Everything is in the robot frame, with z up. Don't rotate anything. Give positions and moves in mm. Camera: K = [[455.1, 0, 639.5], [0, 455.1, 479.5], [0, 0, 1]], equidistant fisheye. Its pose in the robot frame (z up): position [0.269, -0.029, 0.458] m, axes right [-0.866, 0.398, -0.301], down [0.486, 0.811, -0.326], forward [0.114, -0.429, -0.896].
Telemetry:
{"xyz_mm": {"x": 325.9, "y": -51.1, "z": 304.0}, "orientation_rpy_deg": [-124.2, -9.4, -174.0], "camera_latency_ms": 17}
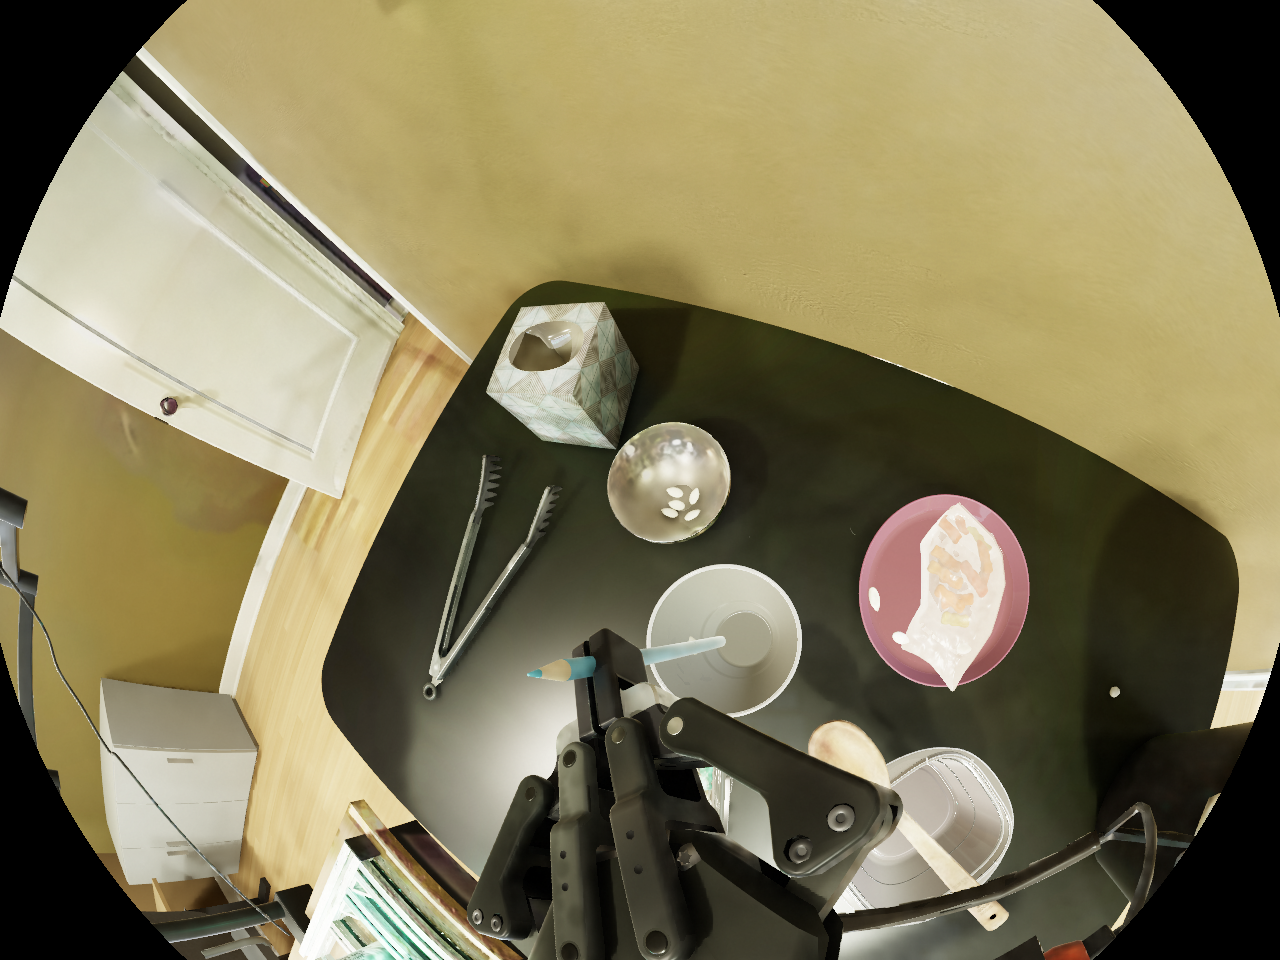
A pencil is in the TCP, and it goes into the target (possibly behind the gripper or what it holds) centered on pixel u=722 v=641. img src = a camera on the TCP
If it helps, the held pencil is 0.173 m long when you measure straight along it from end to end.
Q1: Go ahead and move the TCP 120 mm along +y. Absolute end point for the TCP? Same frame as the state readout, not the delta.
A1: {"x": 325.9, "y": 68.9, "z": 304.0}

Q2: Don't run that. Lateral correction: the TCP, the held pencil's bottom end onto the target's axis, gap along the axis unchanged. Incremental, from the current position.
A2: {"x": -0.1, "y": 0.1, "z": 0.0}
